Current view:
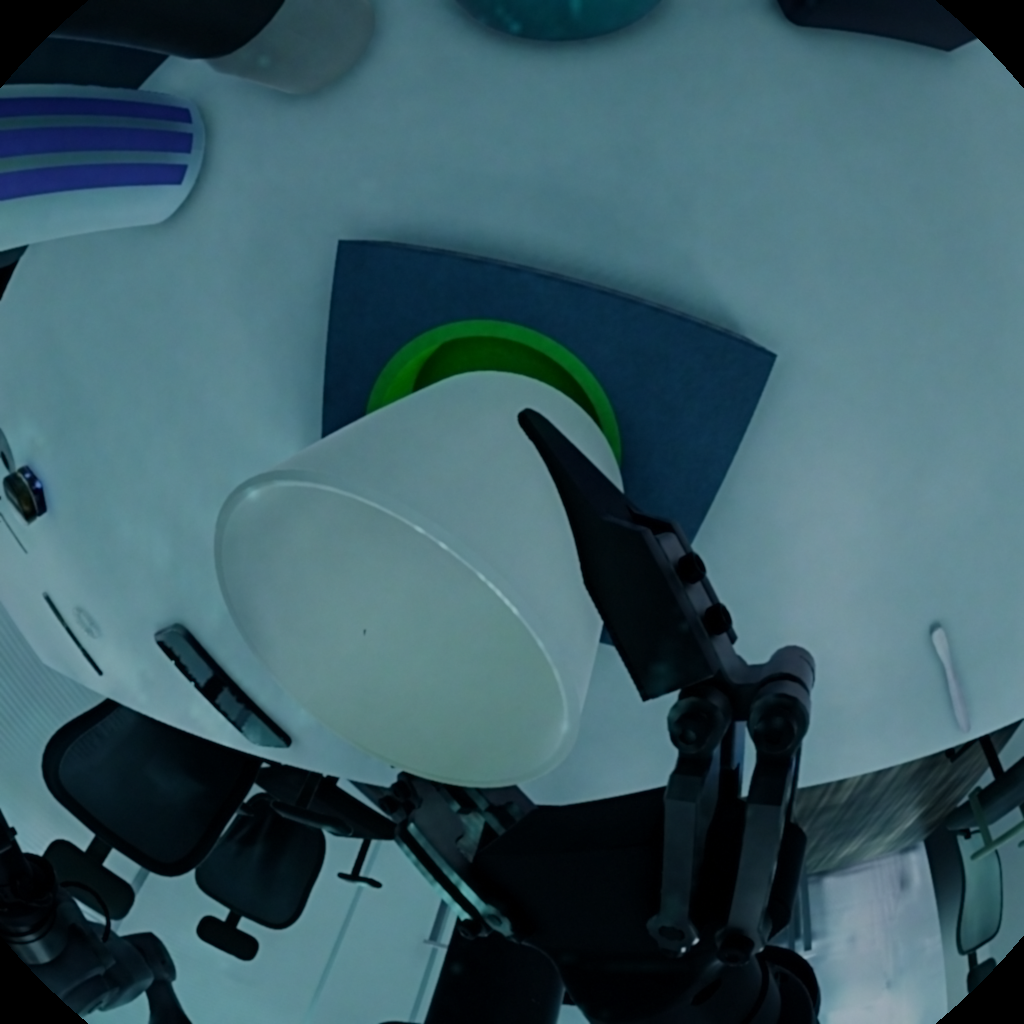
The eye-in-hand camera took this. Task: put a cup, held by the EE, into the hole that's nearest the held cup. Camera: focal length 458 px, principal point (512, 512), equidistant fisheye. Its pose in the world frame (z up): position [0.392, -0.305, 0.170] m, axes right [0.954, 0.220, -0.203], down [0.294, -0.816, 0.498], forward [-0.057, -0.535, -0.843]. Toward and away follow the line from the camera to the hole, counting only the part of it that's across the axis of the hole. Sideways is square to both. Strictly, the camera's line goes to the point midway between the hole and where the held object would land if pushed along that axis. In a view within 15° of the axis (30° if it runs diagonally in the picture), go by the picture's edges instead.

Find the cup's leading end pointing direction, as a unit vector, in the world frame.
[0.12, 0.02, -0.99]
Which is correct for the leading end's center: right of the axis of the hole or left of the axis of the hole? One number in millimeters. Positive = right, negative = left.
10
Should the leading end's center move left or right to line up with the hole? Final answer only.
Left
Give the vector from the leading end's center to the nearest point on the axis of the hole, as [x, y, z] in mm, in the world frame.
[-9.7, 3.7, 0.0]
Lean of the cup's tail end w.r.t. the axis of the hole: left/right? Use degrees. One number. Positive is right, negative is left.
-6
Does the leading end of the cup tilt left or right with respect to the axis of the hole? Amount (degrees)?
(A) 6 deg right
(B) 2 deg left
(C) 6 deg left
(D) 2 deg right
A
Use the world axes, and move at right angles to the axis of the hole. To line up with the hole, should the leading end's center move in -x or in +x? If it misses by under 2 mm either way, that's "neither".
-x
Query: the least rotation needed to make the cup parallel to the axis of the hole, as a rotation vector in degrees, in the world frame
[-1, 7, 0]
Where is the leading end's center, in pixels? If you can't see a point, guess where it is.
(502, 488)
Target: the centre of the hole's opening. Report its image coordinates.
(484, 455)
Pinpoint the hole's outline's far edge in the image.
(440, 537)
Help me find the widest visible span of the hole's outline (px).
235
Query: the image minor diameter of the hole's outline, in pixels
210
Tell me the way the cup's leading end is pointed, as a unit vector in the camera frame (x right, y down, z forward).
[0.32, -0.48, 0.82]
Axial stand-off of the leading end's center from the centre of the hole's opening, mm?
12 mm
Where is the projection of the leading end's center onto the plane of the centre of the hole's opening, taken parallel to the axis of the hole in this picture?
(510, 473)
